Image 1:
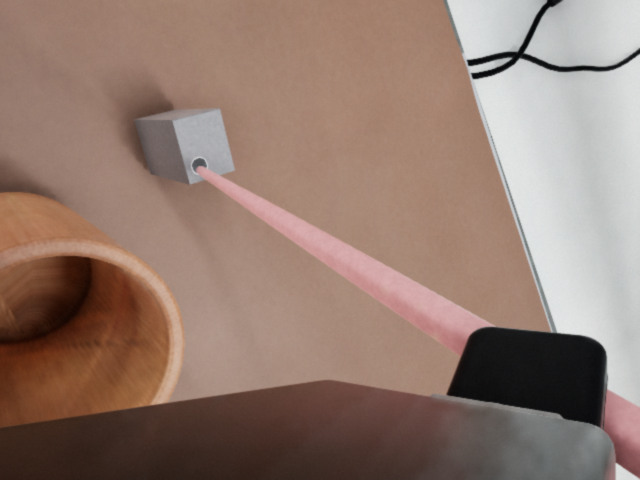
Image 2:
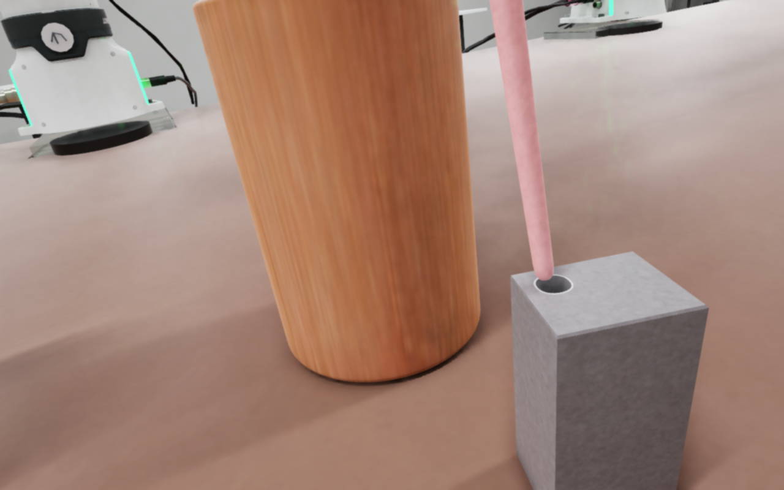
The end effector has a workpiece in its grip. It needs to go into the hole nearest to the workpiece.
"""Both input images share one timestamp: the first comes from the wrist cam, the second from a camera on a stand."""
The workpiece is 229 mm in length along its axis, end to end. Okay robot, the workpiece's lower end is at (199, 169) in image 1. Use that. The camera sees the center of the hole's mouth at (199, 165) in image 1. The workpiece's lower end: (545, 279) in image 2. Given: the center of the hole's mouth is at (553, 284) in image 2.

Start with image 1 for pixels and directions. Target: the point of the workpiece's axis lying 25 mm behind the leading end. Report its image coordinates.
(216, 180)

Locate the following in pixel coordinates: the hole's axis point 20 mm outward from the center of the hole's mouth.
(217, 169)

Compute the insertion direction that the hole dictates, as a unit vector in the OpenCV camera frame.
[-0.56, -0.18, 0.81]

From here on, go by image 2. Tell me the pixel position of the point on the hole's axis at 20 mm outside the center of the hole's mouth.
(554, 199)

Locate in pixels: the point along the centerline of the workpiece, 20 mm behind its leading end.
(533, 193)

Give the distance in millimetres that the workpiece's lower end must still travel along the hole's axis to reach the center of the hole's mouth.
0.9 mm

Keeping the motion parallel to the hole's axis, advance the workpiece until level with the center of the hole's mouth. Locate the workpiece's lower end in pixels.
(545, 283)

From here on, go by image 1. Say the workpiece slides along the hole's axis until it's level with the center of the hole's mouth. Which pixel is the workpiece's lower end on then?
(198, 169)

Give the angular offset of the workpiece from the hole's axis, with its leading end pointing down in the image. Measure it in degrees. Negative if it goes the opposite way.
-7

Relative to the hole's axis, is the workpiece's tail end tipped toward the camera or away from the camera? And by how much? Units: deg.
4° toward

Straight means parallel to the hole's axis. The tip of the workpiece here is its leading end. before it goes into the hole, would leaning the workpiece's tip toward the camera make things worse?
no
